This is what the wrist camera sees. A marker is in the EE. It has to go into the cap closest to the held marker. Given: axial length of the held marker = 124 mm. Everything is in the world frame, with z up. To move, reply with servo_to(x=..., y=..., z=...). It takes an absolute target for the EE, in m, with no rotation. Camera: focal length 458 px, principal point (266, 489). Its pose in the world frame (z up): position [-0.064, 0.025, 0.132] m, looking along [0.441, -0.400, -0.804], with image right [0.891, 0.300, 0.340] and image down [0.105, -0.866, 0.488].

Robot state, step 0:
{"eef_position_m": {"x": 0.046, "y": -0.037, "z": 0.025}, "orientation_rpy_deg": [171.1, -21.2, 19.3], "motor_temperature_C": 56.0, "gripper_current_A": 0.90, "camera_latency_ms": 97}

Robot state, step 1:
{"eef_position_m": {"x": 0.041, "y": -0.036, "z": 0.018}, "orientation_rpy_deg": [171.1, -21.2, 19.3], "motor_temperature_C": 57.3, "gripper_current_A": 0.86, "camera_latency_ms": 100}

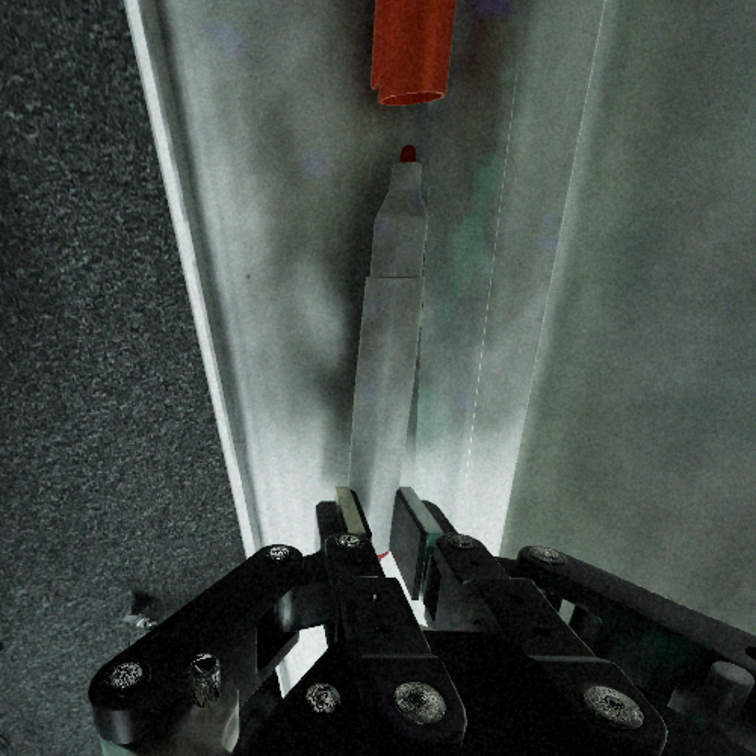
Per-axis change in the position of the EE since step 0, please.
{"x": -0.005, "y": 0.001, "z": -0.007}
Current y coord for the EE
-0.036
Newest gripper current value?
0.86 A
